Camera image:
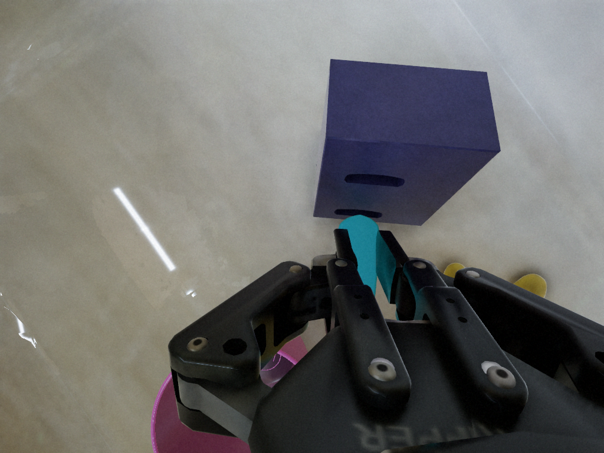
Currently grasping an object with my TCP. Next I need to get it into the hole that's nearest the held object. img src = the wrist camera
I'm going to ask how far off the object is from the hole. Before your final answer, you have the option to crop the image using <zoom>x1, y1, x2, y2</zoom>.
<zoom>300, 170, 420, 290</zoom>
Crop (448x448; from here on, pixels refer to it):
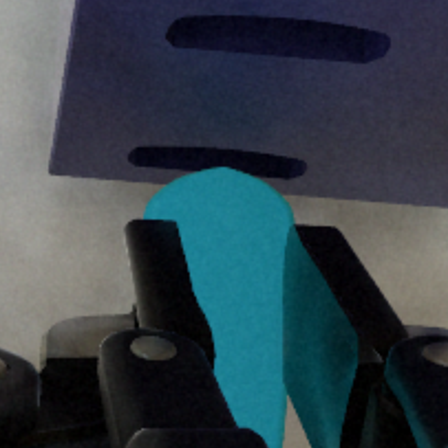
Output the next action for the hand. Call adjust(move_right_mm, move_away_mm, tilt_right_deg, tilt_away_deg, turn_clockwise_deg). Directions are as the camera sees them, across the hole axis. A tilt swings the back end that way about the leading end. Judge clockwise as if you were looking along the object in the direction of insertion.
adjust(-0.3, 3.8, 0, -13, 0)
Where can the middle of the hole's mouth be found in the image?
[218, 161]
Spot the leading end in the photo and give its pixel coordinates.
[220, 169]
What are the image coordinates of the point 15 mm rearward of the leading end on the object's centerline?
[219, 270]
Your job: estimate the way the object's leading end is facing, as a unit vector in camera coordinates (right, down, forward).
[0.04, -0.99, 0.15]
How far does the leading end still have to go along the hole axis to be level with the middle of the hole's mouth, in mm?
3 mm
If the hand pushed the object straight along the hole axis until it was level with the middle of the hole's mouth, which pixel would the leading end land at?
[220, 150]
